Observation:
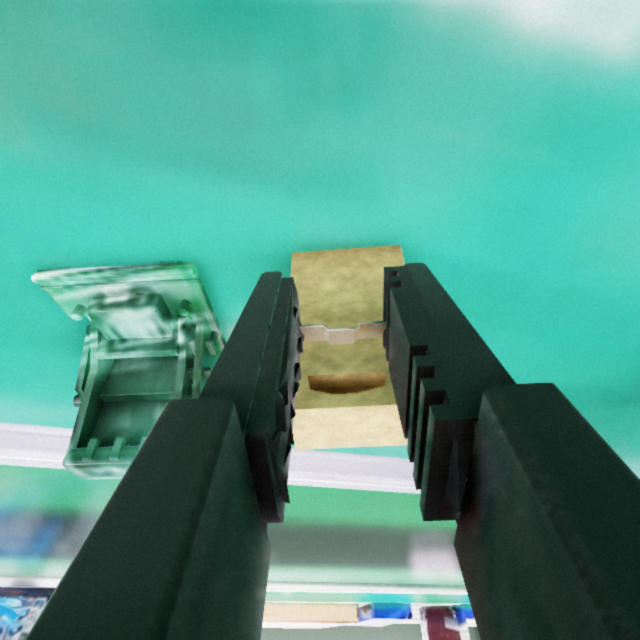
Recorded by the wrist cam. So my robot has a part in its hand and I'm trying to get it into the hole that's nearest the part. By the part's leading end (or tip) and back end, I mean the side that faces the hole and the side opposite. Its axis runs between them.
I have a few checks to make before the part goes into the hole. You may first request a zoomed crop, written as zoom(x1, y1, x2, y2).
zoom(260, 250, 470, 460)
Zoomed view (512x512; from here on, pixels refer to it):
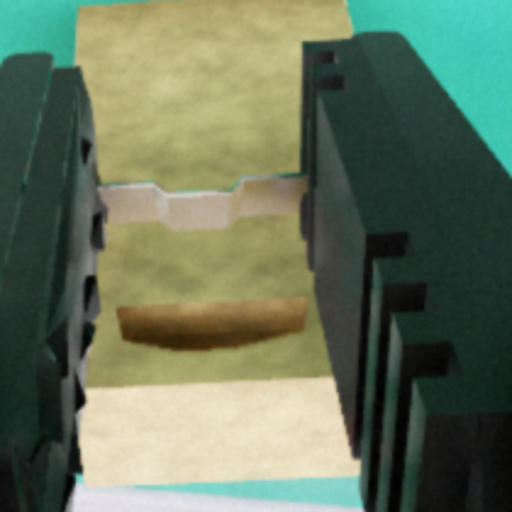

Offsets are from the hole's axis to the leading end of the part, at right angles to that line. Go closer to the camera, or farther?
Farther.

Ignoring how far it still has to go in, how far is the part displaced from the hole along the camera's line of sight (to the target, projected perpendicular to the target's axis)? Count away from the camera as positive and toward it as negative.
-2 mm

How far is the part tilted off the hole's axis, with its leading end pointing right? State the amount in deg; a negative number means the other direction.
-0.8

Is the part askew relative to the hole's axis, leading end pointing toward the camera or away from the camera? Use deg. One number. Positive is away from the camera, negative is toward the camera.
23.1
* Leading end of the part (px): (208, 210)
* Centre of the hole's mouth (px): (212, 325)
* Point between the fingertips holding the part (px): (205, 141)
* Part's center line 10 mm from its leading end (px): (208, 173)
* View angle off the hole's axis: 31.2°
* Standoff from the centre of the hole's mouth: 21 mm
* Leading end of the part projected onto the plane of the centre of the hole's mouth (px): (214, 339)
